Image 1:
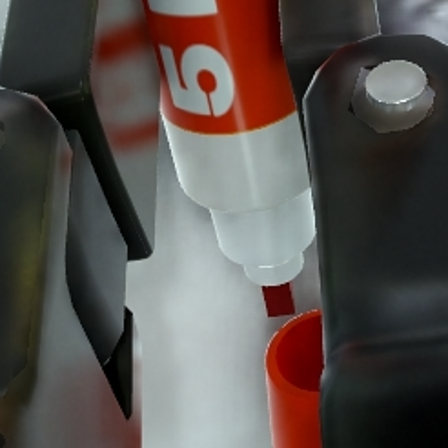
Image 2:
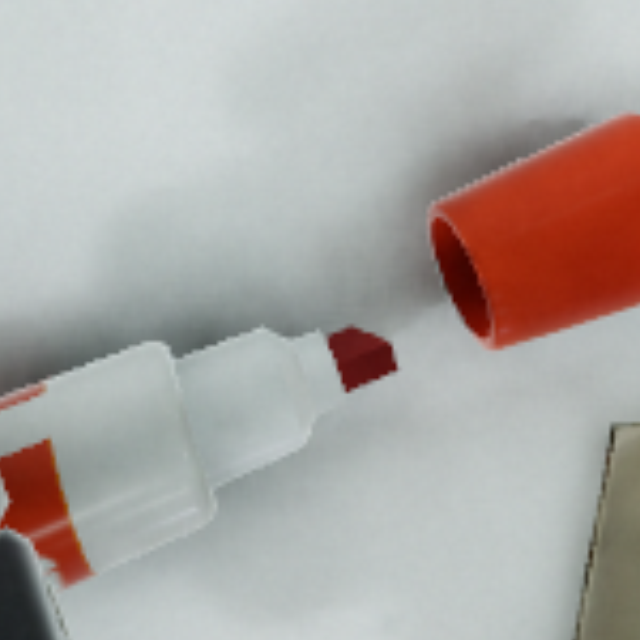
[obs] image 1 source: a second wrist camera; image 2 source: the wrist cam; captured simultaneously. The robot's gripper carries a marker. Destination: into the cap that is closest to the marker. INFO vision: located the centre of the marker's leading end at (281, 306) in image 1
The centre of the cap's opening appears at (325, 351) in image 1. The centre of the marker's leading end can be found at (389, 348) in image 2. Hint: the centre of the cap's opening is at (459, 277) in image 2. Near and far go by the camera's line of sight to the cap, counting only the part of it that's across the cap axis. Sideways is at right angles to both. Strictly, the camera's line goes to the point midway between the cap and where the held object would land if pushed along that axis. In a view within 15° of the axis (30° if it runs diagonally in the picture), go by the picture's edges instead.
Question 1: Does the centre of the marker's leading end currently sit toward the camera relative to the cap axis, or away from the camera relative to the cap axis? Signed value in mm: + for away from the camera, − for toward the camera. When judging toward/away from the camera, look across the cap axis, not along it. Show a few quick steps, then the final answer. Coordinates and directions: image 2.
Image 2: leading end at (389, 348), cap at (459, 277)
Image 1: leading end at (281, 306), cap at (325, 351)
Let g be the gap along the axis, d the offset away from image 2's camera, and s the offset downward in image 2
s ≈ 3.5 mm
In image 2 it looks 8.9 mm out along the axis: 0.96 g + 0.27 d = 8.9
In image 1 it looks -4.1 mm across the axis (right is positive): -0.49 d - 0.87 s = -4.1
Solving: g = 8.7 mm, d = 2.2 mm
=> 2.2
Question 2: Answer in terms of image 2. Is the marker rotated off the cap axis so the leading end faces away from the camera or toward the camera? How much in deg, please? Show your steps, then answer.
If it were straight, the marker would be seen about 79° from end-on
It's seen about 80° from end-on
Its back end leans 80 - 79 = 1° away from the camera, so its leading end points toward the camera
=> toward, 1 degree
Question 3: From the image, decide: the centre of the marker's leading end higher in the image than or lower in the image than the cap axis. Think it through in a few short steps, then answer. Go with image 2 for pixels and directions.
Leading end at (389, 348), cap at (459, 277)
Gap along the axis ≈ 8.6 mm
Pushed straight in, it lands at (469, 314)
Its miss has a component of 38.3 px down in the image
Scale that way ≈ 10.84 px/mm
Offset = 38.3 / 10.84 = 3.5 mm
=> lower
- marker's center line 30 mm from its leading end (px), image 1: (238, 97)
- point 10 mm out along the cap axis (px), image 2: (365, 315)
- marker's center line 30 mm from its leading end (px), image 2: (82, 476)
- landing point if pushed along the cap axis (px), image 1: (291, 357)
